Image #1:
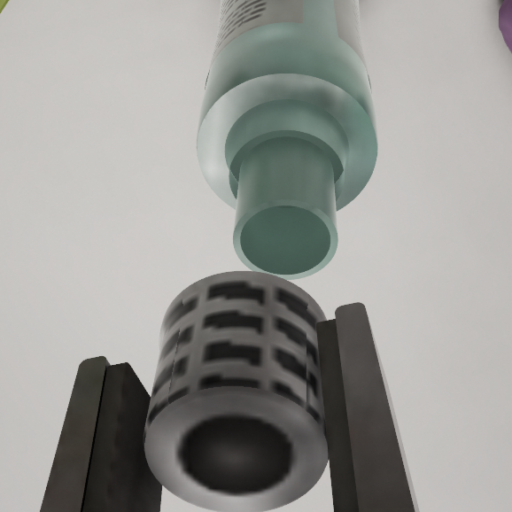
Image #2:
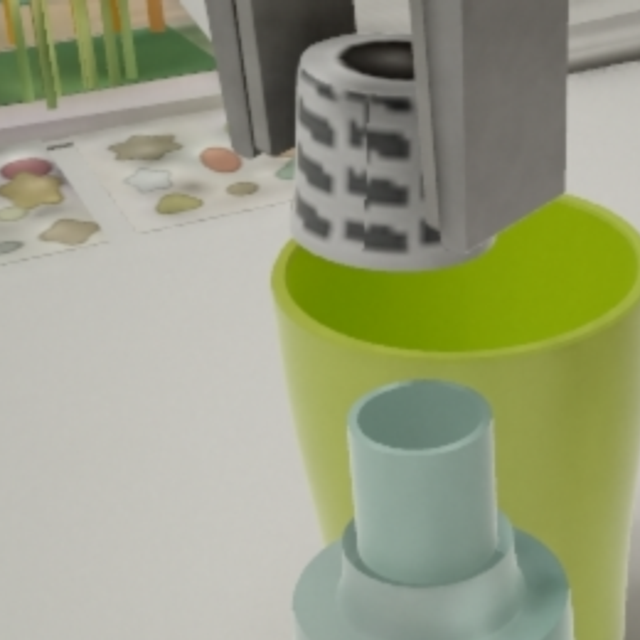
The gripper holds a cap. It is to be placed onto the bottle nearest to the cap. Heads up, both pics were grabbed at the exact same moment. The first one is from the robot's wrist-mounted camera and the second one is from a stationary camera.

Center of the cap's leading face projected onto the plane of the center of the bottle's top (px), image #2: (404, 394)
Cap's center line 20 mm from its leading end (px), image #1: (237, 437)
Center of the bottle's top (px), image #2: (419, 416)
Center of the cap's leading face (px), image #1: (245, 339)

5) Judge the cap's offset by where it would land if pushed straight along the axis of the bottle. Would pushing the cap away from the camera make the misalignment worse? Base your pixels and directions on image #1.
No

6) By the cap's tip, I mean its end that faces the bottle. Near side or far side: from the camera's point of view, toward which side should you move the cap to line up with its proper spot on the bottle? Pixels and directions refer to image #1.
Far side
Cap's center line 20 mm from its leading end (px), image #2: (398, 84)
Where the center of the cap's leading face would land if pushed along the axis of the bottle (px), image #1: (252, 236)
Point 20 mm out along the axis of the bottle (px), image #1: (284, 319)
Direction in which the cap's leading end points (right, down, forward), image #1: [0.02, -0.49, 0.87]
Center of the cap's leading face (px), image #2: (392, 229)

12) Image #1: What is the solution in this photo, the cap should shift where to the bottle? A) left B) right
B

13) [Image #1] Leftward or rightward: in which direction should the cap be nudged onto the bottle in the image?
Rightward
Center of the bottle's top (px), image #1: (285, 241)

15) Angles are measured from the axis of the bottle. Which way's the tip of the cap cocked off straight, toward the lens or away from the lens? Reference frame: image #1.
Away

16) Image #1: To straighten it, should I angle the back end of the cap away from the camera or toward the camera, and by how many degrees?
Away from the camera, 6.2 degrees
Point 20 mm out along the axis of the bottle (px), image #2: (411, 287)
